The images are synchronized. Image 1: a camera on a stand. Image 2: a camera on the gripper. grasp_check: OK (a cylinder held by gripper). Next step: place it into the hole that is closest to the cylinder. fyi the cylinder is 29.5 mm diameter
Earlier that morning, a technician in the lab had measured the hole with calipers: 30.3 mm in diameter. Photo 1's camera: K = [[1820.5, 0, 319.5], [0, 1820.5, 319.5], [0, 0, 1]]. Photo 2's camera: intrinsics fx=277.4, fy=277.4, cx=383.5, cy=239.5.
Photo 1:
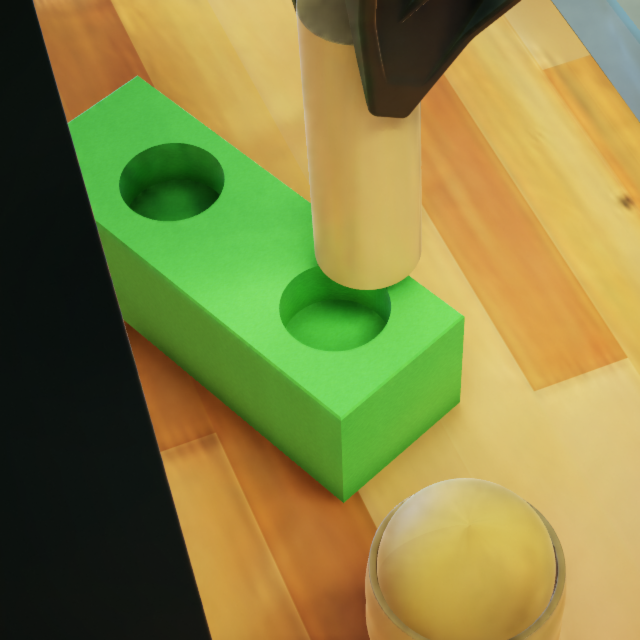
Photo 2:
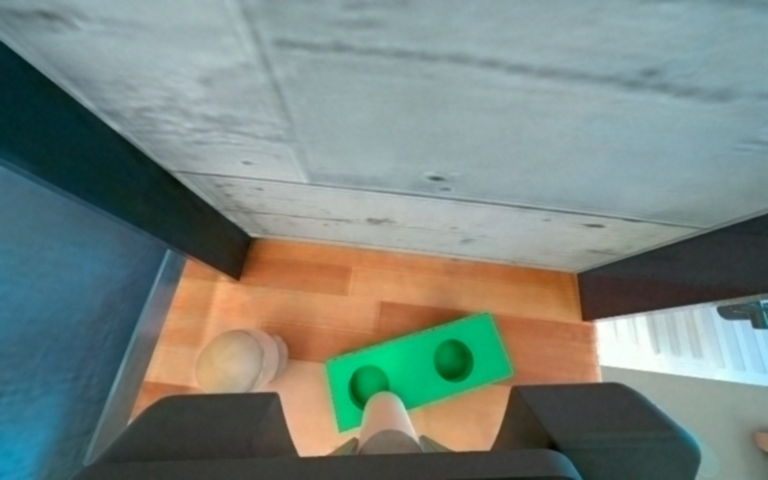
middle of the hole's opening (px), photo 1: [335, 306]
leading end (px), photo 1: [368, 248]
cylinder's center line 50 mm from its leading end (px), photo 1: [362, 121]
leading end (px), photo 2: [384, 415]
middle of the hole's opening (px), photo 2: [368, 387]
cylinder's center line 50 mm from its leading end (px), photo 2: [387, 438]
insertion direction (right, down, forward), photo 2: [-0.01, 0.32, 0.95]
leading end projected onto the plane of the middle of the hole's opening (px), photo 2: [384, 414]
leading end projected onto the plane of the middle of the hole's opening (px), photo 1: [368, 254]
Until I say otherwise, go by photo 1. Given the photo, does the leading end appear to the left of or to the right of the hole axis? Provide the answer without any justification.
right
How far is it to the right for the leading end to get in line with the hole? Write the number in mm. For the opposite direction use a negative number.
-9.4
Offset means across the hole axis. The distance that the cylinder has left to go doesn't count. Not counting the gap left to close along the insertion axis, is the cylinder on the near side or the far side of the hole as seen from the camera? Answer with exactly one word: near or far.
far
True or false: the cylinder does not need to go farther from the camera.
True
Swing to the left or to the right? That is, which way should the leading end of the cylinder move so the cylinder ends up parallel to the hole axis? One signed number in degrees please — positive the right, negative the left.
-1.1
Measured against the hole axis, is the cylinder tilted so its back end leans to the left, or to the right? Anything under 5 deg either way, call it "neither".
neither
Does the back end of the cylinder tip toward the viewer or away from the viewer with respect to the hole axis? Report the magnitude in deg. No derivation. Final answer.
away, 0.1 deg
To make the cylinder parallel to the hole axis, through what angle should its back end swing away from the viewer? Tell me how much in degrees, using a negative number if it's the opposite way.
-0.1
